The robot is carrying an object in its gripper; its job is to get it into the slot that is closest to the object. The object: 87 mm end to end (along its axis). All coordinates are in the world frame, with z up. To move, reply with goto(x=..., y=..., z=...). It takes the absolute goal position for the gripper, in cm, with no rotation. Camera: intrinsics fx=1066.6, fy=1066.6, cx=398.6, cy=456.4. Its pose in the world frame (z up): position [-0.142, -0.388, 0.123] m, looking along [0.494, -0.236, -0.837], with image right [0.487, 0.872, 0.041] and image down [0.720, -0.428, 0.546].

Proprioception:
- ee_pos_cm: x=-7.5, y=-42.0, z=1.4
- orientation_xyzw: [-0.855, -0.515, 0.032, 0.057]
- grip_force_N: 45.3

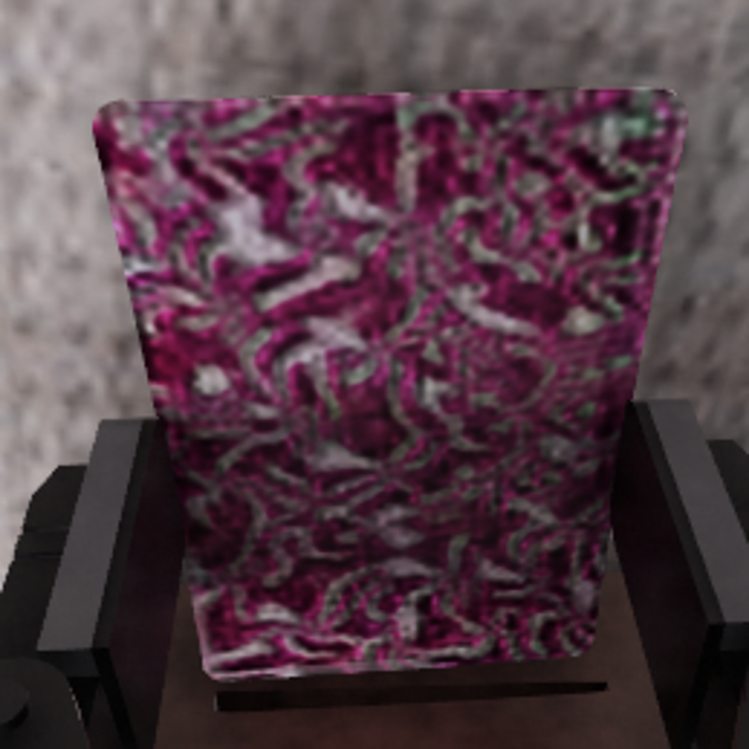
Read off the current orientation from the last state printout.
[-0.855, -0.515, 0.032, 0.057]
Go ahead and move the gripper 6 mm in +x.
goto(x=-6.9, y=-42.0, z=1.4)
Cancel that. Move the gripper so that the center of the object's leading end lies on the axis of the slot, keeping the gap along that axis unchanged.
goto(x=-7.4, y=-41.8, z=1.4)
